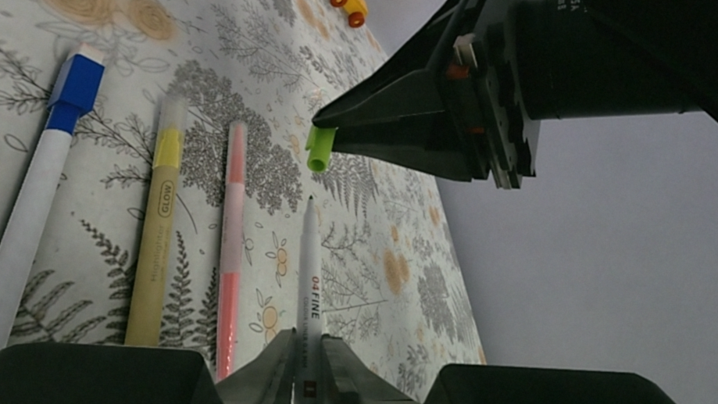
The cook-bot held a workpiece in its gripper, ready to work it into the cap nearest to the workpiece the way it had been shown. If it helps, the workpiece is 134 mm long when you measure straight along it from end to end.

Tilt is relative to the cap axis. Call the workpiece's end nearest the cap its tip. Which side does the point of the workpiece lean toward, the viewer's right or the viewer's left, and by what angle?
The viewer's left, 11.2°

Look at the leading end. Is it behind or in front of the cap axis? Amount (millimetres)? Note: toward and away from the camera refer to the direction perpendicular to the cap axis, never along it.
behind, 11 mm

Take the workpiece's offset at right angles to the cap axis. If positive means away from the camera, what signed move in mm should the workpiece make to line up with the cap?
-11 mm

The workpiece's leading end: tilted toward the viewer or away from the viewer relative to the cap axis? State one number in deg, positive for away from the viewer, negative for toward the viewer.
-7.7

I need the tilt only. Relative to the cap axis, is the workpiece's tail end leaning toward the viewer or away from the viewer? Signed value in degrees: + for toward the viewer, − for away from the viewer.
-7.7
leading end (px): [311, 195]
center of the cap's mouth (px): [316, 165]
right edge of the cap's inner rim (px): [324, 167]
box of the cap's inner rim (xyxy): [309, 159, 324, 171]
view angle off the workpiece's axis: 57.2°
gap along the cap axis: 11 mm
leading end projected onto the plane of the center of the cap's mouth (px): [314, 179]
